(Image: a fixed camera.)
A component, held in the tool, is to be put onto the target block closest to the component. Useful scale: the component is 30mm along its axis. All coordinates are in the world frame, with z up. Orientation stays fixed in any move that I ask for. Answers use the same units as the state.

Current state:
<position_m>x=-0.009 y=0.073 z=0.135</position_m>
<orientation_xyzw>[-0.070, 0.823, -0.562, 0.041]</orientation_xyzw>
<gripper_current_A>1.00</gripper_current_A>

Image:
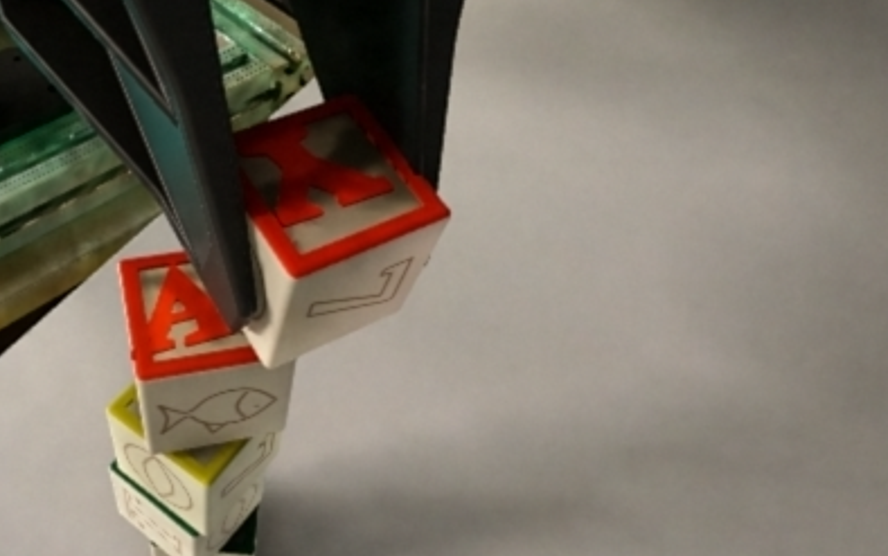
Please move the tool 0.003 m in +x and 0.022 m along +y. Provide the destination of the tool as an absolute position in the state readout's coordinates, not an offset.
x=-0.006 y=0.095 z=0.135

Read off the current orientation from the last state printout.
[-0.070, 0.823, -0.562, 0.041]
